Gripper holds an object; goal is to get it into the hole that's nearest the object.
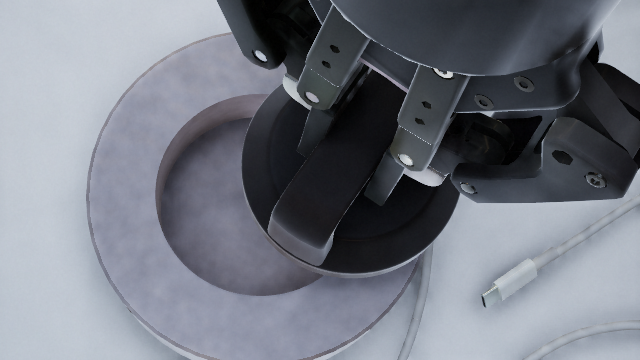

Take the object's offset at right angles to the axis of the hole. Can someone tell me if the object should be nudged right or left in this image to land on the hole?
It should be nudged left.
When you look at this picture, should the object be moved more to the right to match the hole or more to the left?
left
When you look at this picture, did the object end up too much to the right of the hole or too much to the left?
right
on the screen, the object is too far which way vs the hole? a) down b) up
b
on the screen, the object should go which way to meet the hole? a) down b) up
a
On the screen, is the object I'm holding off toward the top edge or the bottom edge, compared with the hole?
top
